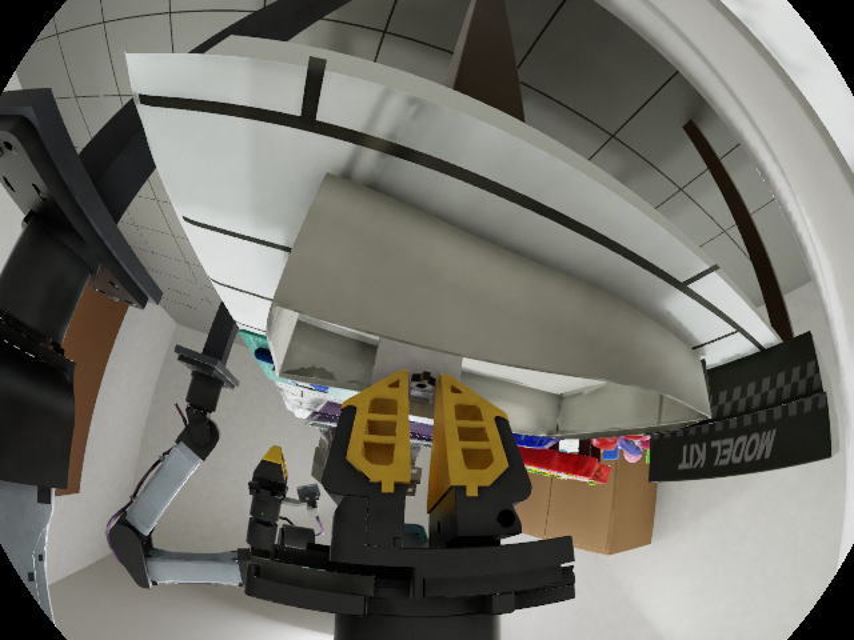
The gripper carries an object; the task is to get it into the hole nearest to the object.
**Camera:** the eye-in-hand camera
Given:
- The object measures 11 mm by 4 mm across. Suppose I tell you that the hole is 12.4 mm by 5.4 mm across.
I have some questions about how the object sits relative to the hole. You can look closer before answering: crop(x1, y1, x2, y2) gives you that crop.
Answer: crop(350, 340, 490, 480)
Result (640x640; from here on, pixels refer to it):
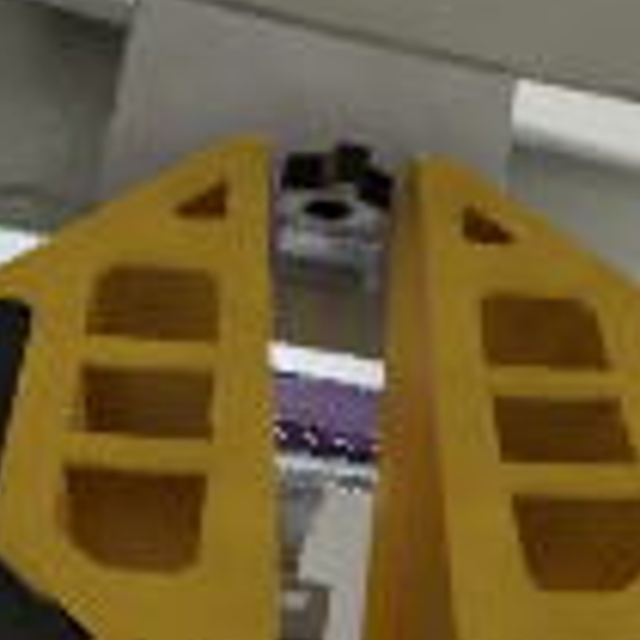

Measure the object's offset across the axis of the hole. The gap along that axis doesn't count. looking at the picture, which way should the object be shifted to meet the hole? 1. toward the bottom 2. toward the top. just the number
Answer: 1

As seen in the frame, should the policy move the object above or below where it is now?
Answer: Below

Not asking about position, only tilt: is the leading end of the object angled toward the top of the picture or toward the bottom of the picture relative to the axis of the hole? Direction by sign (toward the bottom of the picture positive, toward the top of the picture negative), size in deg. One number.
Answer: 1

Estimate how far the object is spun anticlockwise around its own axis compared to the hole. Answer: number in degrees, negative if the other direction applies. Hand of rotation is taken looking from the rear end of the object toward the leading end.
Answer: -1

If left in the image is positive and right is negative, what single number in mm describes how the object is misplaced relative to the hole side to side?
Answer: +3 mm

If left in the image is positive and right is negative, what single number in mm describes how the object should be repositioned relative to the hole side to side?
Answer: -3 mm

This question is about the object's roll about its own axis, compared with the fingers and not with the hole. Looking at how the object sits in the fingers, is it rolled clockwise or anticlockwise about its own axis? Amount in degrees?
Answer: Clockwise, 7°
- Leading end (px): [313, 216]
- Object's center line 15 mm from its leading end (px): [336, 184]
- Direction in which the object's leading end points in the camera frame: [-0.18, 0.40, 0.90]

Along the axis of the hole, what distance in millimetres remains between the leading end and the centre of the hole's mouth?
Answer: Can't tell exactly when looking along the axis: roughly 0 to 19 mm. A look from the side would settle it.
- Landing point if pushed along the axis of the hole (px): [301, 231]
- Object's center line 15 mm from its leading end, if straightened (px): [335, 186]
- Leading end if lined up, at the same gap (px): [343, 245]
